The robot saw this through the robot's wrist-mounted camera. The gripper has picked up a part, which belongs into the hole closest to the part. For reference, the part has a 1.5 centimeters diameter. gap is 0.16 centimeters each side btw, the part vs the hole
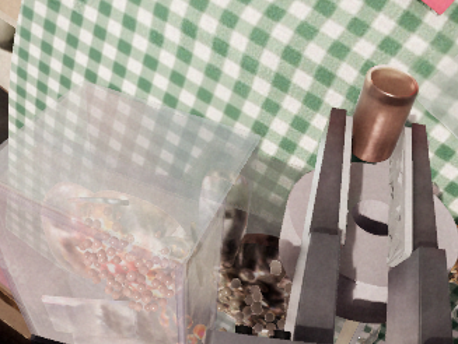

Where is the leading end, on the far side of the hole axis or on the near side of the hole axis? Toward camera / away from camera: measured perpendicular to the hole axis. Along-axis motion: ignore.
near side

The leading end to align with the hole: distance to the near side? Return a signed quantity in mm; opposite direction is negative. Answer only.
-5.0

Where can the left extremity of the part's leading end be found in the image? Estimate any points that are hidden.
(345, 137)

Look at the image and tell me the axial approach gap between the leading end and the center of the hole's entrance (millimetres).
29.8

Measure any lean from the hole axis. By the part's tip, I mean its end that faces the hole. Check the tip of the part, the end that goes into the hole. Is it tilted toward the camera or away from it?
Away from it

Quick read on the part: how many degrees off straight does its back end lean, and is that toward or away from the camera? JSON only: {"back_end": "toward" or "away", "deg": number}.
{"back_end": "toward", "deg": 9}

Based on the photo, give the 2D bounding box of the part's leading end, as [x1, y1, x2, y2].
[344, 129, 392, 164]

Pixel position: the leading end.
(368, 146)

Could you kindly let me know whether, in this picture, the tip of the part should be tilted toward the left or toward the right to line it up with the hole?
The tip should be tilted toward the right.

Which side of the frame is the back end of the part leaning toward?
Right

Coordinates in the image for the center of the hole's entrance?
(376, 217)

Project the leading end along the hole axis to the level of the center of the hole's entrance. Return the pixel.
(345, 215)

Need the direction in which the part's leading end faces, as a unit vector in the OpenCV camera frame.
[-0.22, 0.69, 0.69]

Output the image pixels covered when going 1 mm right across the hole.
2.8

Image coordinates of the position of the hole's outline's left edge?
(352, 208)

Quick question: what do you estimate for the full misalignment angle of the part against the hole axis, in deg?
9
